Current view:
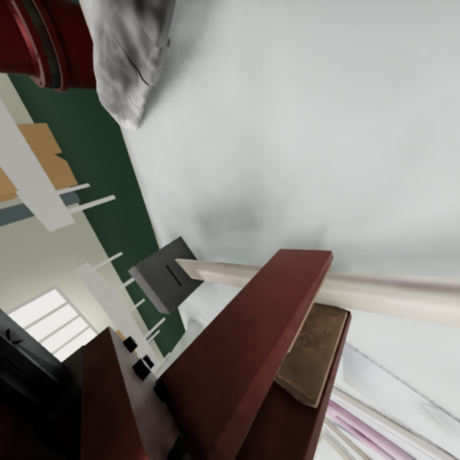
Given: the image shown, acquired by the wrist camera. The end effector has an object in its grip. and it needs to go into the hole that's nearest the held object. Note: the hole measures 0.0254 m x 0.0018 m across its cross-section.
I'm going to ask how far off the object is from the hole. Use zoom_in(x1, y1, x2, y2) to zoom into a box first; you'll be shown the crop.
zoom_in(150, 200, 260, 310)
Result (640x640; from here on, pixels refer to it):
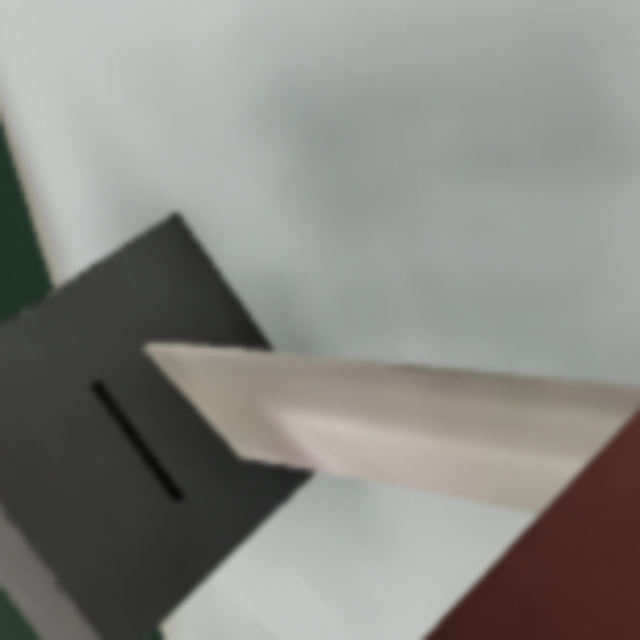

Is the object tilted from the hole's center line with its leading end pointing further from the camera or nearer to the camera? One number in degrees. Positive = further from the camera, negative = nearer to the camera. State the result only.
-4

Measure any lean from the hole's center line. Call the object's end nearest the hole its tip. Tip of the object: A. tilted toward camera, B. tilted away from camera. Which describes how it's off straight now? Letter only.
A

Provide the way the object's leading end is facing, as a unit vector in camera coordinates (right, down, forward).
[-0.70, 0.10, 0.71]

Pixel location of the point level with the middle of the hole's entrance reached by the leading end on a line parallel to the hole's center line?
(151, 415)

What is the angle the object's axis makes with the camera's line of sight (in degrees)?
30

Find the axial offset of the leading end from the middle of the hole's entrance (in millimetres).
18.0

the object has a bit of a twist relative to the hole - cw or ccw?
ccw

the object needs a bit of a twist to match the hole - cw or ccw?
cw

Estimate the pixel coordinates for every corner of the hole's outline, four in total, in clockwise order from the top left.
(90, 386), (99, 379), (186, 499), (177, 507)

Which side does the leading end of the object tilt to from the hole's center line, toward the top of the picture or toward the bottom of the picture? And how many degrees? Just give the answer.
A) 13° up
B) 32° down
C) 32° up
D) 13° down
A

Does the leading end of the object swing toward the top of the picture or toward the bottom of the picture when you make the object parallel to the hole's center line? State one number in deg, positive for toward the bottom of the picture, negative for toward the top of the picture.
13

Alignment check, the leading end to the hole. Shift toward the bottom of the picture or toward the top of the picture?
Down

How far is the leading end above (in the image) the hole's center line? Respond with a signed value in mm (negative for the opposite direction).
3.9

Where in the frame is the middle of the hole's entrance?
(138, 443)

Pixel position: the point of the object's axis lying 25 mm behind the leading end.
(284, 412)

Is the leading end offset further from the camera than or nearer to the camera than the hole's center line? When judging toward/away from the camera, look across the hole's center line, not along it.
Further

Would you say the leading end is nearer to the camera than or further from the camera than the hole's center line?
Further

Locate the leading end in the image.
(194, 401)
